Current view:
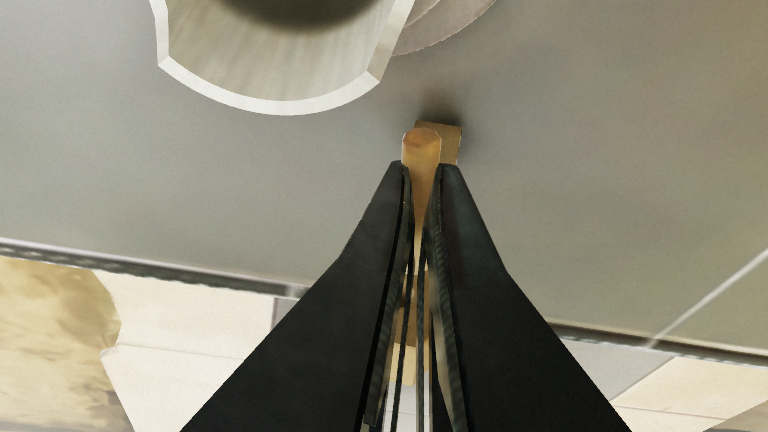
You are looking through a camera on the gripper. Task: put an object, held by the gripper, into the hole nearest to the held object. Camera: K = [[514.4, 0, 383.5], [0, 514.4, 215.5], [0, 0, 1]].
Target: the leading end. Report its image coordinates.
[412, 265]

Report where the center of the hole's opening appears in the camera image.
[396, 292]

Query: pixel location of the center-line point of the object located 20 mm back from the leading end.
[417, 201]

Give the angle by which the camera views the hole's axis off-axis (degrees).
33 degrees

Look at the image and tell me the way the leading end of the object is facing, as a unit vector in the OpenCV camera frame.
[-0.01, 0.72, 0.69]

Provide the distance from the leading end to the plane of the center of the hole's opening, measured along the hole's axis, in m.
0.0164 m

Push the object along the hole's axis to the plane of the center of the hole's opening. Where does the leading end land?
[409, 302]

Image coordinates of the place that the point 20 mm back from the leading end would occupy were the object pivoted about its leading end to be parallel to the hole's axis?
[418, 207]

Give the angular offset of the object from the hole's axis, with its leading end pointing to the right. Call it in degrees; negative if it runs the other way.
1

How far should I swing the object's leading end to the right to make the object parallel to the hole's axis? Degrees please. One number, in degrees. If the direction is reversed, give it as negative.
-1

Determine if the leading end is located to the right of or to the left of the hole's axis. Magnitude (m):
Right, 0.0035 m

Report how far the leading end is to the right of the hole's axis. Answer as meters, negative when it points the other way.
0.0035

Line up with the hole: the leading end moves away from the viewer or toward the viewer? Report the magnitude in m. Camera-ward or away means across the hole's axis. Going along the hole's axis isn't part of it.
Away, 0.0027 m

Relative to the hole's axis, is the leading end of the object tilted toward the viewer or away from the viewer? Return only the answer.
Toward
